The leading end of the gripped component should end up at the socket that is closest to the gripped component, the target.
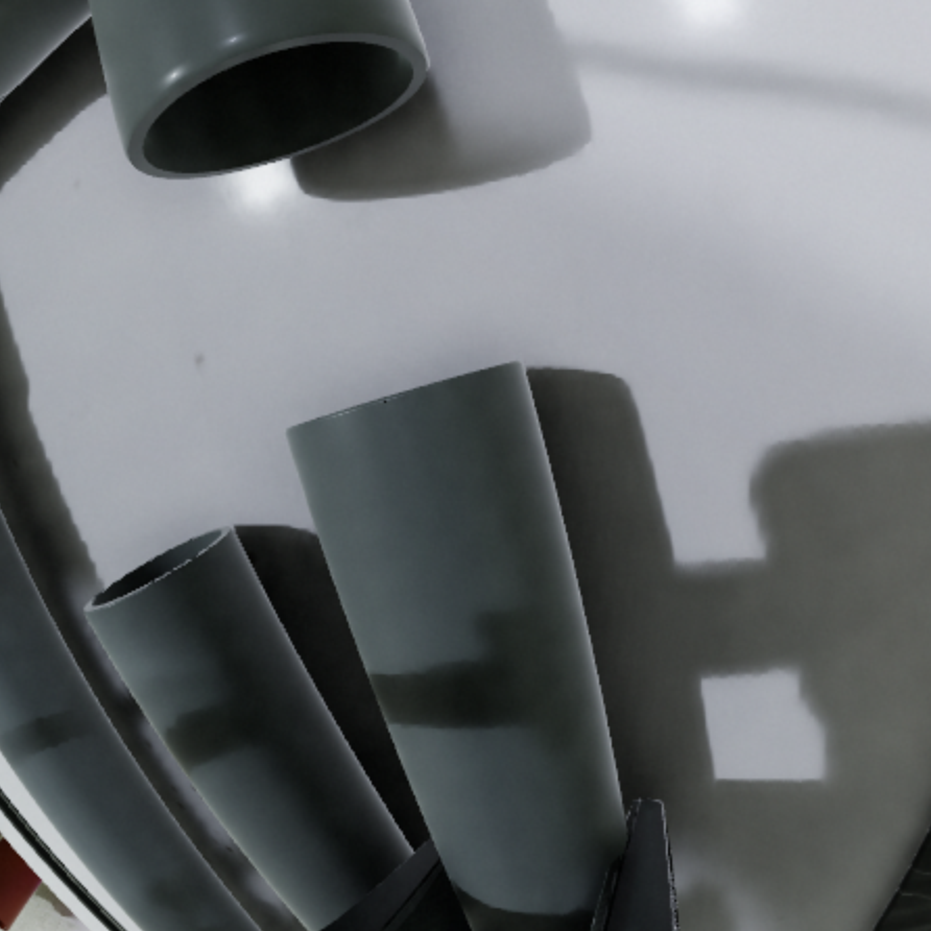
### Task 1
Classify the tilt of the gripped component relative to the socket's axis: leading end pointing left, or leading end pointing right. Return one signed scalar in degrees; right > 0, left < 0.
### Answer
1

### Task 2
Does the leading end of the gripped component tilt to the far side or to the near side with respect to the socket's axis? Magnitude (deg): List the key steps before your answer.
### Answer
If it were straight, the gripped component would be seen about 95° from end-on
It's seen about 90° from end-on
Its rear end leans 95 - 90 = 5° to the near side, so its leading end points to the far side
Answer: far side, 5°

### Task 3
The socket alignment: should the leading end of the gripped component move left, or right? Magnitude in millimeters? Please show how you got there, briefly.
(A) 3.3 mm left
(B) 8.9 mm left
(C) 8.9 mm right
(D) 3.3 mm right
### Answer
Leading end at (401, 391), socket at (278, 111)
Gap along the axis ≈ 33.2 mm
Pushed straight in, it lands at (311, 110)
Its miss has a component of 32.2 px right
Scale that way ≈ 9.7 px/mm
Offset = 32.2 / 9.7 = 3.3 mm
Answer: A

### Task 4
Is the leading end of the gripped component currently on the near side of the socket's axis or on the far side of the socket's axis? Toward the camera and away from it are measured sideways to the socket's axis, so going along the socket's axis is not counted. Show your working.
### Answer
Leading end at (401, 391), socket at (278, 111)
Gap along the axis ≈ 33.2 mm
Pushed straight in, it lands at (311, 110)
Its miss has a component of 9.2 px to the far side
Scale that way ≈ 3.36 px/mm
Offset = 9.2 / 3.36 = 2.7 mm
Answer: far side
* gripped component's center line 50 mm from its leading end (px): (514, 774)
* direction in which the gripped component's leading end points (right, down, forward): [-0.27, -0.92, -0.30]
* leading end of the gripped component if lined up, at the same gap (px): (372, 403)
